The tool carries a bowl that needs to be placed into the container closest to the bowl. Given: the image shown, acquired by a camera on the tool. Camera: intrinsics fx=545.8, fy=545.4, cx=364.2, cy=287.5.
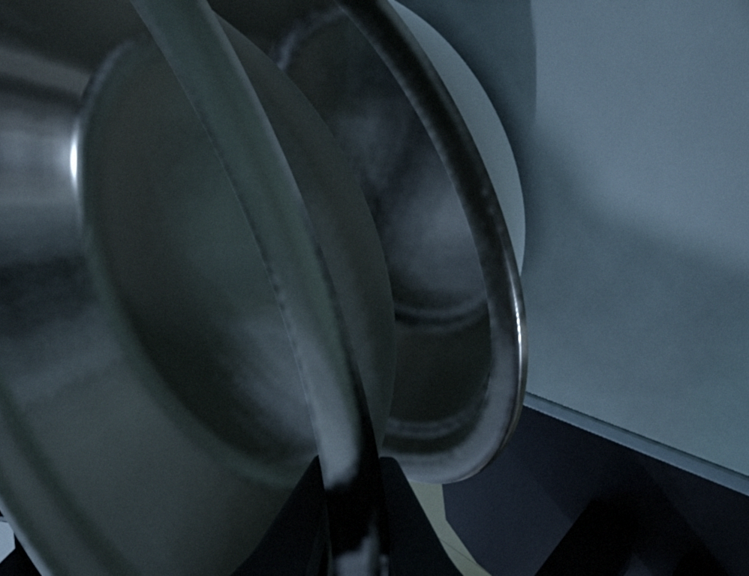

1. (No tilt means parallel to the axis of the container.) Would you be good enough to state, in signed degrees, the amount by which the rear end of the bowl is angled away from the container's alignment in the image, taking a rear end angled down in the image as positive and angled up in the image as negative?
-8°

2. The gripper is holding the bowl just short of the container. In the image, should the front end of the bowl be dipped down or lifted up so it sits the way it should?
up

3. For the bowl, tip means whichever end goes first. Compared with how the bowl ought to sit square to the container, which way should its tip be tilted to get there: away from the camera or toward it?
Toward it

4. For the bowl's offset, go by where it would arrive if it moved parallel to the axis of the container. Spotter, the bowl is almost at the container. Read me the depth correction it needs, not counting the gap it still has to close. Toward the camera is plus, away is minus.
-23.6 mm
